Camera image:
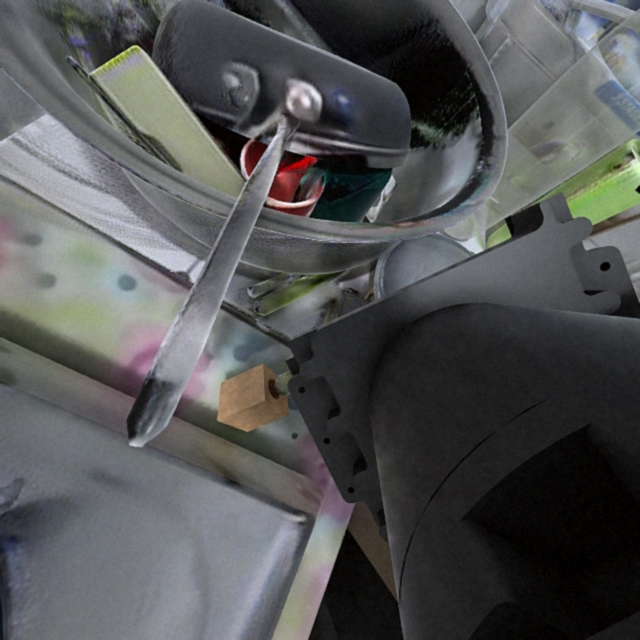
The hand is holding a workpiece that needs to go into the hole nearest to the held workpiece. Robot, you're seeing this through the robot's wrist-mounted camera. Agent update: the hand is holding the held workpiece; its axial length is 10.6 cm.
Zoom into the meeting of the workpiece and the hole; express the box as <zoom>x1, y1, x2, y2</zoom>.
<zoom>230, 340, 330, 440</zoom>
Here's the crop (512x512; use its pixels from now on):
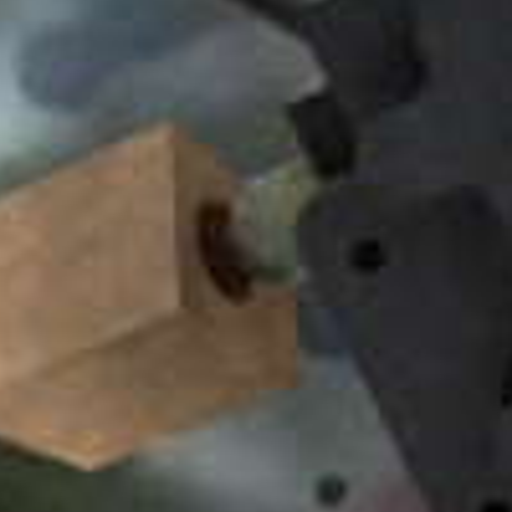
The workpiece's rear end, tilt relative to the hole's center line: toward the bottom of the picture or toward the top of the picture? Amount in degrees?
0 degrees
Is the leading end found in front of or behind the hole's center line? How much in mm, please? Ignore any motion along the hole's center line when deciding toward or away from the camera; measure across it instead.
2 mm behind
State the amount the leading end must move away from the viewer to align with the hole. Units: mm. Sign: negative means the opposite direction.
-2
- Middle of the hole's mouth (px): [225, 249]
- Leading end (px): [237, 245]
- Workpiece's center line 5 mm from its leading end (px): [266, 232]
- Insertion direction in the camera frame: [-0.89, 0.42, 0.15]
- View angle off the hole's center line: 64 degrees
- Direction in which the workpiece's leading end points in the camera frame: [-0.90, 0.42, 0.14]
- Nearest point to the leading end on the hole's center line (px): [232, 246]
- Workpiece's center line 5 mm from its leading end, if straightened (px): [266, 232]
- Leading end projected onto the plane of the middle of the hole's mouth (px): [229, 248]
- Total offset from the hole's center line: 2 mm
